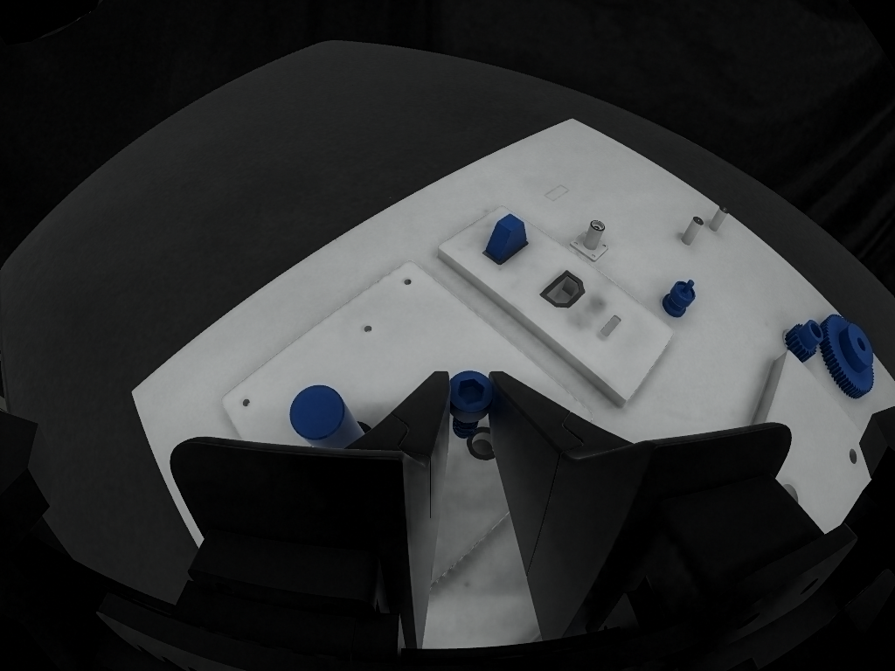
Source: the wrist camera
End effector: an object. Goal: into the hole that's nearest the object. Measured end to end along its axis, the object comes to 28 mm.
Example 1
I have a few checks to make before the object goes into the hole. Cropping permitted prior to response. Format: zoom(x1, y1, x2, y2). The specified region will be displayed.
zoom(400, 340, 530, 470)
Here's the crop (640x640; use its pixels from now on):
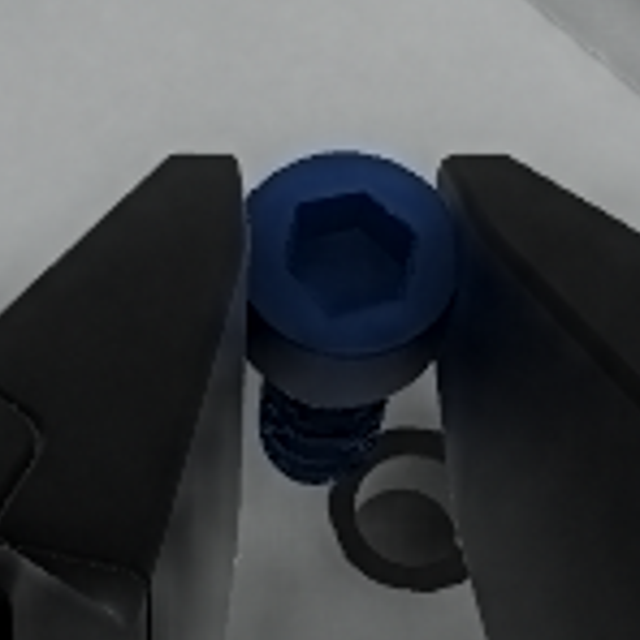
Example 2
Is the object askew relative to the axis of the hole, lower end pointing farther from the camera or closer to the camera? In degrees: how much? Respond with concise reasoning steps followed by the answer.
Lower end at [317, 429]
20 mm back along its center line: [338, 310]
If it were straight, that would be at [335, 325]
The difference has a component of 15.4 px farther from the camera
At about 15.9 px/mm, that's 15.4 / 15.9 = 1.0 mm
Its top leans asin(1.0 / 20) = 3° that way, so its lower end points closer to the camera
Final answer: closer, 3°
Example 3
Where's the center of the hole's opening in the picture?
[413, 509]
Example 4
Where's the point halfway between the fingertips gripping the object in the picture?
[314, 239]
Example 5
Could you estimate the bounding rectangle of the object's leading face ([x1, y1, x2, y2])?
[257, 374, 376, 484]
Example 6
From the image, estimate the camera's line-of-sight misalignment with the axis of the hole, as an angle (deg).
16°
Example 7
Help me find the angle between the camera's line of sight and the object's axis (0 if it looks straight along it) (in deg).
21°
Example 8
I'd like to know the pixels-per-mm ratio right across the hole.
13.4
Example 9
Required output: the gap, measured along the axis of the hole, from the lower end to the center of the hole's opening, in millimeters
13.6 mm
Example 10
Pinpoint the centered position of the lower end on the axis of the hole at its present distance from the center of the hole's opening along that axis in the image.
[434, 457]
